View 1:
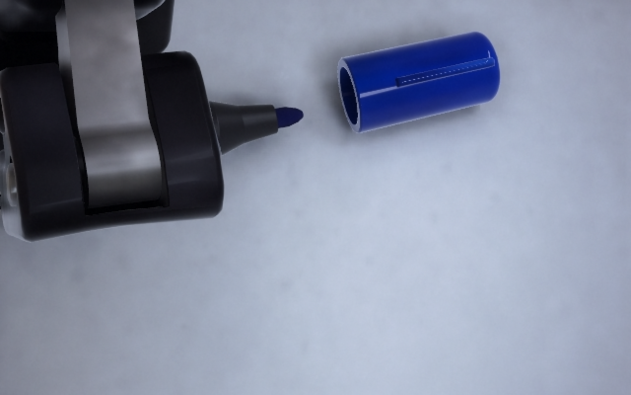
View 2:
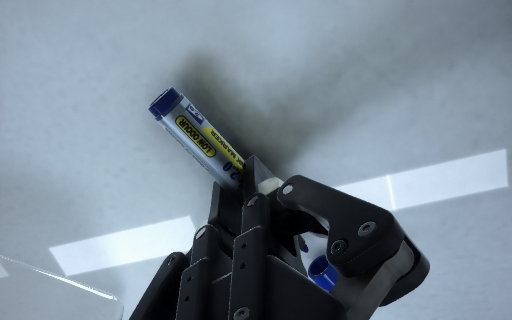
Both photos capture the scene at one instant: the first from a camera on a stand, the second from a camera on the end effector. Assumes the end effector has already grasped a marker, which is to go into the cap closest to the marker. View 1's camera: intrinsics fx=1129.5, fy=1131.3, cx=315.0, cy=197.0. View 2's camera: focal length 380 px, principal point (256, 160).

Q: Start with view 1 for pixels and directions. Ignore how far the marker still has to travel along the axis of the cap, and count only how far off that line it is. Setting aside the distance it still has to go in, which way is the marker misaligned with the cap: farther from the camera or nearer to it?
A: Farther

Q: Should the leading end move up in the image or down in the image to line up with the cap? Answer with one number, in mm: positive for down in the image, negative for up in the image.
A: -1.8

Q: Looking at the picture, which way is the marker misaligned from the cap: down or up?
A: Down

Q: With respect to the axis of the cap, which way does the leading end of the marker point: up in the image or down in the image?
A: down
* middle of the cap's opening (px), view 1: (348, 96)
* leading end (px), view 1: (303, 113)
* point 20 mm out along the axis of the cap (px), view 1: (264, 114)
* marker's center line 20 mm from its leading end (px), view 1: (218, 128)
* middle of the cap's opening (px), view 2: (319, 265)
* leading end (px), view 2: (307, 251)
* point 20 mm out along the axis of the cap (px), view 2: (299, 243)
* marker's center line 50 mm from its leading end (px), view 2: (255, 196)
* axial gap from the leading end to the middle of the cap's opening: 11.0 mm
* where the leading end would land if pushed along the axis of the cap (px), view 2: (318, 263)
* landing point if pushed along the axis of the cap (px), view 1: (348, 103)

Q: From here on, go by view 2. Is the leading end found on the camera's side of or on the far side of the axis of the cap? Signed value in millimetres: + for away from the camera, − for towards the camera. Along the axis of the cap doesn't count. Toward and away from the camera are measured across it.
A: 2.4

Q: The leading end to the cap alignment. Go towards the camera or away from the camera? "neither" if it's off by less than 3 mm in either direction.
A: neither
